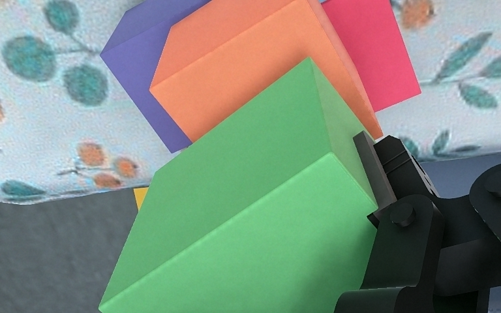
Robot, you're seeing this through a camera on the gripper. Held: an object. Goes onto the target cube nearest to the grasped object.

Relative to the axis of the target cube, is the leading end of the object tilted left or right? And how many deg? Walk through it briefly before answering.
Leading end at (287, 185)
50 mm back along its center line: (292, 274)
If it were straight, that would be at (298, 290)
The difference has a component of 4.1 px left
At about 3.47 px/mm, that's 4.1 / 3.47 = 1.2 mm
Its rear end leans asin(1.2 / 50) = 1° that way, so its leading end points right
Final answer: 1 degree right
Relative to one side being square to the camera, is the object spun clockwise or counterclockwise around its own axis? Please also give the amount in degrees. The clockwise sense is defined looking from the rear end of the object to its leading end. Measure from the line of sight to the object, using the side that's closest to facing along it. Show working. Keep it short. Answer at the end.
Across its leading end, its midline runs from (215, 233) to (368, 131)
Square to the camera, that would run from (193, 190) to (384, 180)
So it's rolled about 34° counterclockwise
Final answer: 34 degrees counterclockwise
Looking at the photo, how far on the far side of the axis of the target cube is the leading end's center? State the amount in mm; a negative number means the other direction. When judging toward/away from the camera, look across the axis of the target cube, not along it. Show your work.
Leading end at (287, 185), target cube at (269, 114)
Gap along the axis ≈ 30.0 mm
Pushed straight on, it lands at (283, 141)
Its miss has a component of 28.4 px away from the camera
Scale that way ≈ 2.06 px/mm
Offset = 28.4 / 2.06 = 13.8 mm
Final answer: 13.8
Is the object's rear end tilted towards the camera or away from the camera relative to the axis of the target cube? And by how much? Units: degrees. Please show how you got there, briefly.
Leading end at (287, 185)
50 mm back along its center line: (292, 274)
If it were straight, that would be at (298, 290)
The difference has a component of 15.7 px towards the camera
At about 2.35 px/mm, that's 15.7 / 2.35 = 6.7 mm
Its rear end leans asin(6.7 / 50) = 8° that way, so its leading end points away from the camera
Final answer: 8 degrees towards
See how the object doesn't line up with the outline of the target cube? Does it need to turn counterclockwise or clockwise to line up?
clockwise
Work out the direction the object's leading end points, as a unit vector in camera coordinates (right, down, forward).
[0.04, -0.46, 0.89]
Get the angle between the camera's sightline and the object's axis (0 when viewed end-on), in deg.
31
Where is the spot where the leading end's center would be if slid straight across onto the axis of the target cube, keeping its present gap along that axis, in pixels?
(272, 156)
